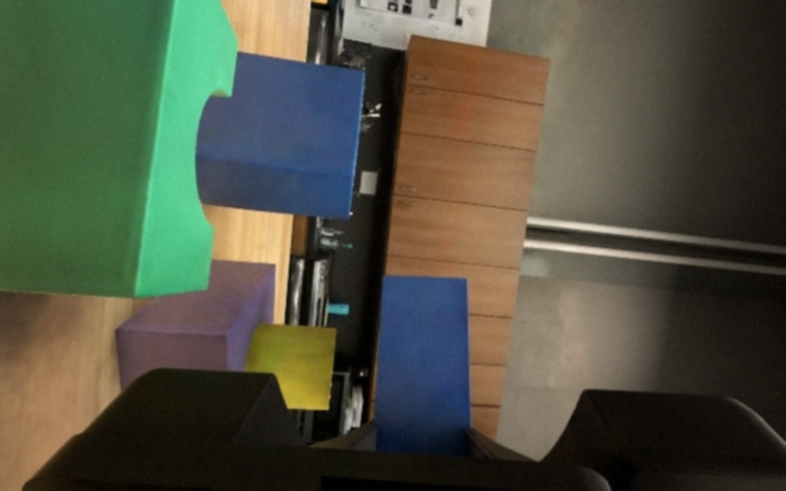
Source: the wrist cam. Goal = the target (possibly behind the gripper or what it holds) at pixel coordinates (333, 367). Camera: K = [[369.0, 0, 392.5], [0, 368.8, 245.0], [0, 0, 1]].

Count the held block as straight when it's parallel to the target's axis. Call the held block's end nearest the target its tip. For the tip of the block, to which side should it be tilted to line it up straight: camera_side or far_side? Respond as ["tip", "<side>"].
["tip", "camera_side"]
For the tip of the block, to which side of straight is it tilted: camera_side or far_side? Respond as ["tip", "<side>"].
["tip", "far_side"]
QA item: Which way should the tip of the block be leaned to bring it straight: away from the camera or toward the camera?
The tip should be leaned 12.1° toward the camera.
